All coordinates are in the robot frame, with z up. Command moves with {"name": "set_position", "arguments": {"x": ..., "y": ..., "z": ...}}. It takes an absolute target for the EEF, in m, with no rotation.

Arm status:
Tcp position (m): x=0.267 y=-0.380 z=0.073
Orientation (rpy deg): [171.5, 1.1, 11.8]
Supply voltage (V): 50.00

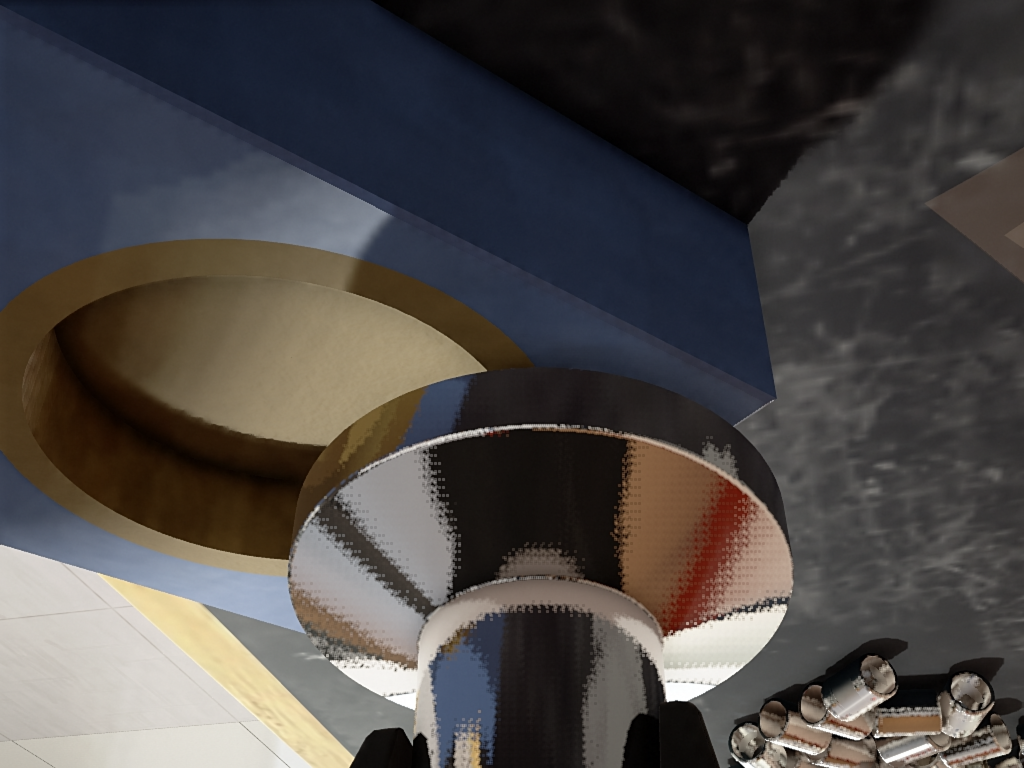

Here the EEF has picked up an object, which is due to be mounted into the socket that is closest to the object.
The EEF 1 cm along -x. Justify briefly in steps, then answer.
Now at x=0.267 y=-0.380 z=0.073
Move by x=-0.010 y=0.000 z=0.000
x: 0.267 - 0.010 = 0.257
y: -0.380 + 0.000 = -0.380
z: 0.073 + 0.000 = 0.073
Answer: {"name": "set_position", "arguments": {"x": 0.257, "y": -0.380, "z": 0.073}}
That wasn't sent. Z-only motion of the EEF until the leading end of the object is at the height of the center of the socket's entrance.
{"name": "set_position", "arguments": {"x": 0.267, "y": -0.380, "z": 0.056}}
